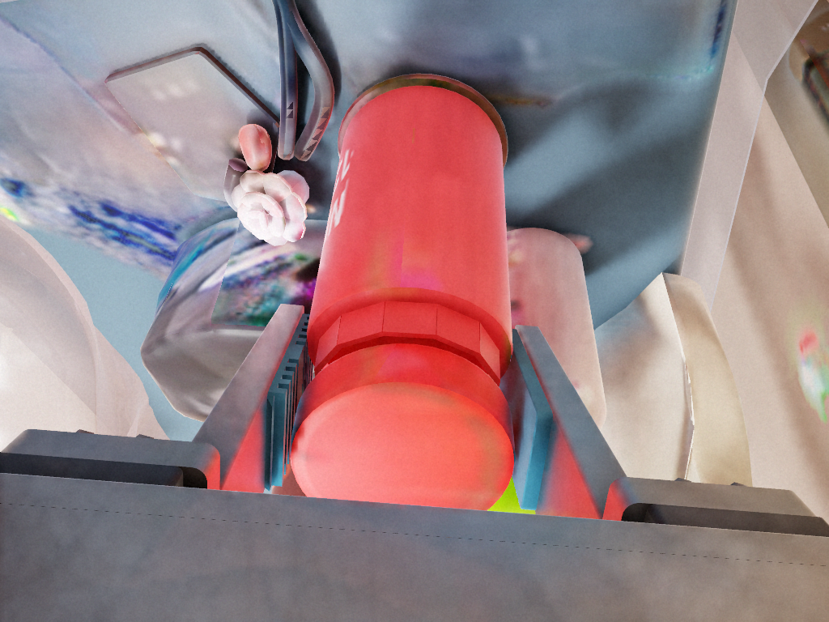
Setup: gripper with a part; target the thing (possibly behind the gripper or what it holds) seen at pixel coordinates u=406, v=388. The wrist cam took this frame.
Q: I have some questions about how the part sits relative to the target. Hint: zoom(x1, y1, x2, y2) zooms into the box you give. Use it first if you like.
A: zoom(200, 260, 540, 600)
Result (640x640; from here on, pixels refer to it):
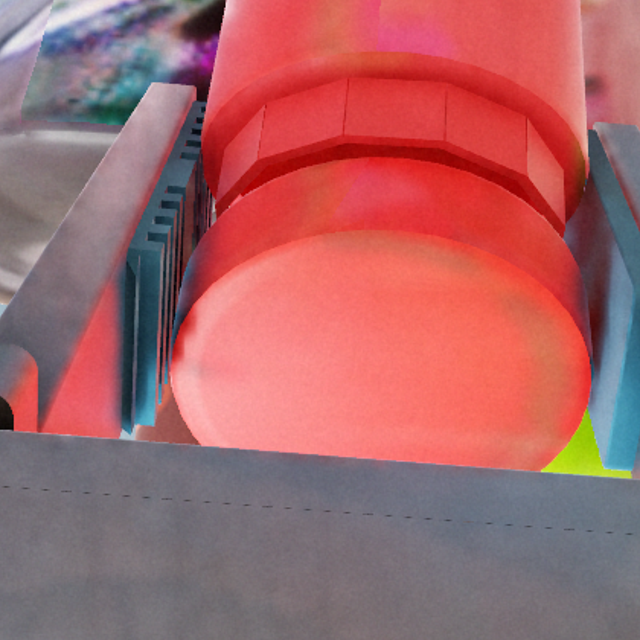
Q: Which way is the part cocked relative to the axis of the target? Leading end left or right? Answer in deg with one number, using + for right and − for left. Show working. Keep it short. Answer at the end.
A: Leading end at (384, 312)
10 mm back along its center line: (381, 376)
If it were straight, that would be at (378, 390)
The difference has a component of 1.6 px right
At about 8.95 px/mm, that's 1.6 / 8.95 = 0.2 mm
Its back end leans asin(0.2 / 10) = 1° that way, so its leading end points left
Answer: -1
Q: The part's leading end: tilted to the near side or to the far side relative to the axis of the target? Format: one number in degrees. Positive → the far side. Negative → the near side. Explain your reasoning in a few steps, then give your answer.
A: If it were straight, the part would be seen about 60° from end-on
It's seen about 45° from end-on
Its back end leans 60 - 45 = 15° to the near side, so its leading end points to the far side
Answer: +15
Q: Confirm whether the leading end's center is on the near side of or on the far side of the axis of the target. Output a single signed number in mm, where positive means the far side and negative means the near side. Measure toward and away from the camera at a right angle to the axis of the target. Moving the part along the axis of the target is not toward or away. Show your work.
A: Leading end at (384, 312), target at (388, 242)
Gap along the axis ≈ 6.5 mm
Pushed straight on, it lands at (387, 264)
Its miss has a component of 22.8 px to the far side
Scale that way ≈ 4.55 px/mm
Offset = 22.8 / 4.55 = 5.0 mm
Answer: +5.0
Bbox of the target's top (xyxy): [215, 136, 563, 328]
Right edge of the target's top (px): (563, 253)
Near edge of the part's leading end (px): (393, 152)
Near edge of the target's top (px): (396, 134)
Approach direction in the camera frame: [0.05, -0.77, 0.64]
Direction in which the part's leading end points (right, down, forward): [0.02, -0.58, 0.82]
